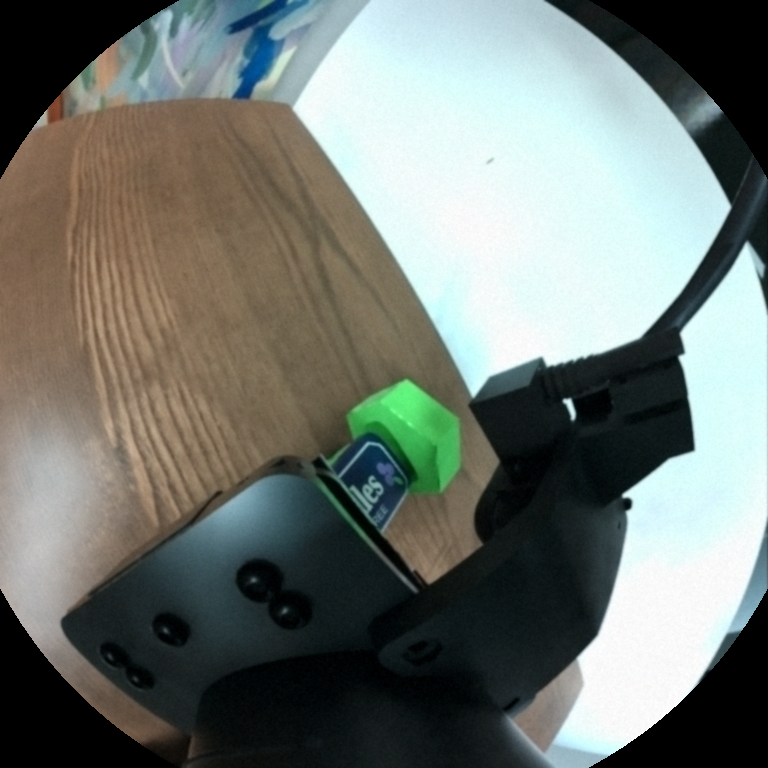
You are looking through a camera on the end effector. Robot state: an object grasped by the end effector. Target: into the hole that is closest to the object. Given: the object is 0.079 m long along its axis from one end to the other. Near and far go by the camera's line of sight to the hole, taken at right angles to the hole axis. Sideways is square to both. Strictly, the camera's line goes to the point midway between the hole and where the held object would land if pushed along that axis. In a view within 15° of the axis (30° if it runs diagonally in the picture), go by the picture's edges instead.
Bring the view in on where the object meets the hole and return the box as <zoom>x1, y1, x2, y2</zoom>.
<zoom>330, 400, 460, 530</zoom>
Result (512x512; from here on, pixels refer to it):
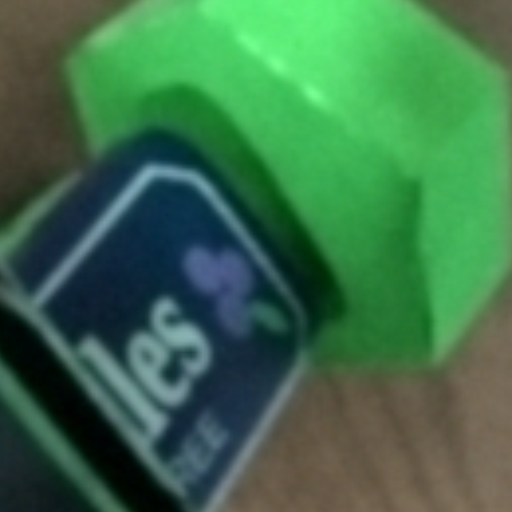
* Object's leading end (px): (215, 242)
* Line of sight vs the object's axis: 52.2°
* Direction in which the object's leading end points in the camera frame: [0.47, -0.46, 0.75]
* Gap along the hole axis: 3.4 mm
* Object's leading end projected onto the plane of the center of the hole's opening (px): (230, 227)
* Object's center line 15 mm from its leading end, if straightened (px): (146, 308)
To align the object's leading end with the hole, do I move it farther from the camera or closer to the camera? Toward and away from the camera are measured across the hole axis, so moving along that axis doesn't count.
Closer
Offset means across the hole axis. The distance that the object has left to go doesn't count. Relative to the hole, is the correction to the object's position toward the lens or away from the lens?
Toward the lens
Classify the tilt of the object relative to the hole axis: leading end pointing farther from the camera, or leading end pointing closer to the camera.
Farther
